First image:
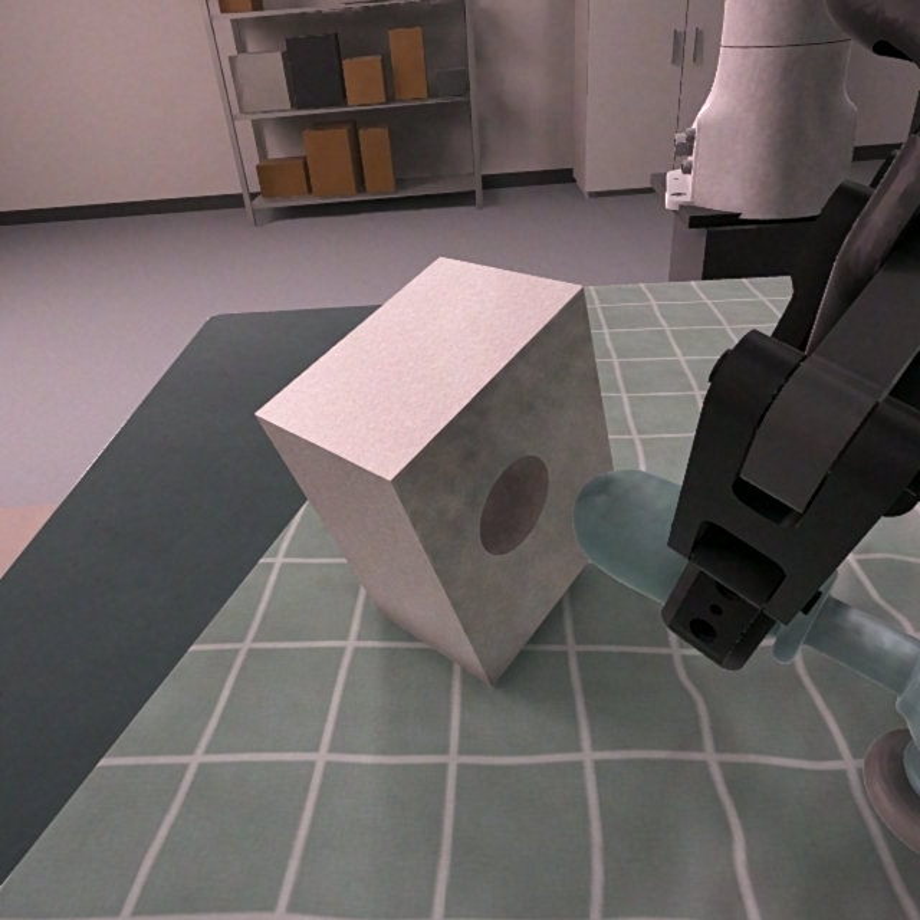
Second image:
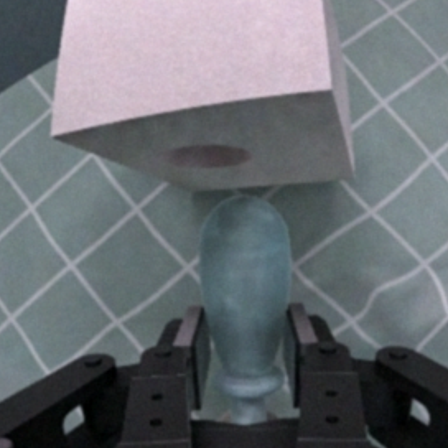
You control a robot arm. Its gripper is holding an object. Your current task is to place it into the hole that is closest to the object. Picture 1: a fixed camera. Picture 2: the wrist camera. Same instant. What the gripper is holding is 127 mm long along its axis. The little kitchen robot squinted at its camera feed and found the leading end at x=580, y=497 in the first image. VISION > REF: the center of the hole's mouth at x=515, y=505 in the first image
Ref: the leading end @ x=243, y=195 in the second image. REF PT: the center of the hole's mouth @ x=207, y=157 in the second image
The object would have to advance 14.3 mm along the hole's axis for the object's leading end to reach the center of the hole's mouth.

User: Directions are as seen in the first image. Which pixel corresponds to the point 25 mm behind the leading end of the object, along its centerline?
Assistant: x=656, y=537
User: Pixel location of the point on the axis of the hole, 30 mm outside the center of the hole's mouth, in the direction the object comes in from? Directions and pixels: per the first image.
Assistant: x=603, y=545
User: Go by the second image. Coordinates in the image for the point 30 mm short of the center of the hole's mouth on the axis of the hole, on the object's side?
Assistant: x=208, y=241
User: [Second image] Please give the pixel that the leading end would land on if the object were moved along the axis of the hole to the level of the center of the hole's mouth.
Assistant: x=242, y=154
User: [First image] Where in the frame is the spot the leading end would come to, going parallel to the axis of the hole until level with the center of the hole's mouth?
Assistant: x=541, y=480
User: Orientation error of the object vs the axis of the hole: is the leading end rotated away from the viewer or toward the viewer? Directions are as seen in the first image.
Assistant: toward
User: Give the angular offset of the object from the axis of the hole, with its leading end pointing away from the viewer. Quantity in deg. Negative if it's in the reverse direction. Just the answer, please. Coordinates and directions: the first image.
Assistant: -5
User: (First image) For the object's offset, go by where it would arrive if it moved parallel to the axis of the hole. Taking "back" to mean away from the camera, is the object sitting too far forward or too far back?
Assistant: too far back
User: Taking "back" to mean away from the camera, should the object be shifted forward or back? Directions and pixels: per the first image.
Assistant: forward
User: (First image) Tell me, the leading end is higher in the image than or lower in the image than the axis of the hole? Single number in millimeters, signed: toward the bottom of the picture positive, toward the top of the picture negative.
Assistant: -10
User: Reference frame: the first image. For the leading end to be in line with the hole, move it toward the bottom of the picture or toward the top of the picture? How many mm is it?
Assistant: down, 10 mm
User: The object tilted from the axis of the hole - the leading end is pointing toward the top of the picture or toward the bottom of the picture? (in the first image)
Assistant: up
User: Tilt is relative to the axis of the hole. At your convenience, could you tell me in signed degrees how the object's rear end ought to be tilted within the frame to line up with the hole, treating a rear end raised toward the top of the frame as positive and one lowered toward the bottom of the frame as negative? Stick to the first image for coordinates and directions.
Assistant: +5°
